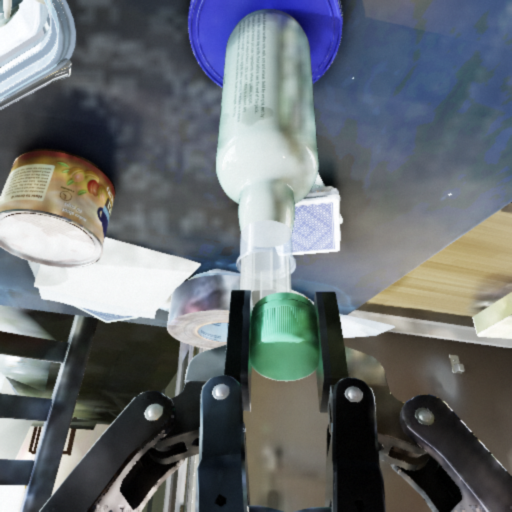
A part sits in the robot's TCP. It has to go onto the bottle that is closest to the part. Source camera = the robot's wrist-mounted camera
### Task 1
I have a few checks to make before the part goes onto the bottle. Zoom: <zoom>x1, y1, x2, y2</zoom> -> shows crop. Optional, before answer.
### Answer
<zoom>220, 230, 380, 390</zoom>
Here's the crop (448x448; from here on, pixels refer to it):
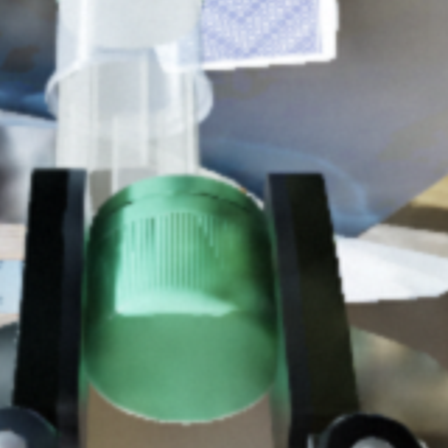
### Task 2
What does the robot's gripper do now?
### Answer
Swing the part's tail end 22° farther from the camera, pivoting on its leading end. Move the part 7.0 mm left. Then slide it straight on.
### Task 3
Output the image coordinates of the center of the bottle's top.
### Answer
(128, 193)
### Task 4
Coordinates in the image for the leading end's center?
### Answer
(179, 240)
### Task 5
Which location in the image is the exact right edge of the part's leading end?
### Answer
(272, 240)
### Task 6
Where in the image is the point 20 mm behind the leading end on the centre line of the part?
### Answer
(182, 359)
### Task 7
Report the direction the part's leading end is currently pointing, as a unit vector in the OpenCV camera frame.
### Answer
[0.03, -0.62, 0.78]
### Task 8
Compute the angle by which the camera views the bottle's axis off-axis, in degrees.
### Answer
66°
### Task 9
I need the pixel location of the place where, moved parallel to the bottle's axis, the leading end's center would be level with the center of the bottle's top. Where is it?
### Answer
(178, 191)
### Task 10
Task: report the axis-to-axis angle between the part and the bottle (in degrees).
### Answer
22°
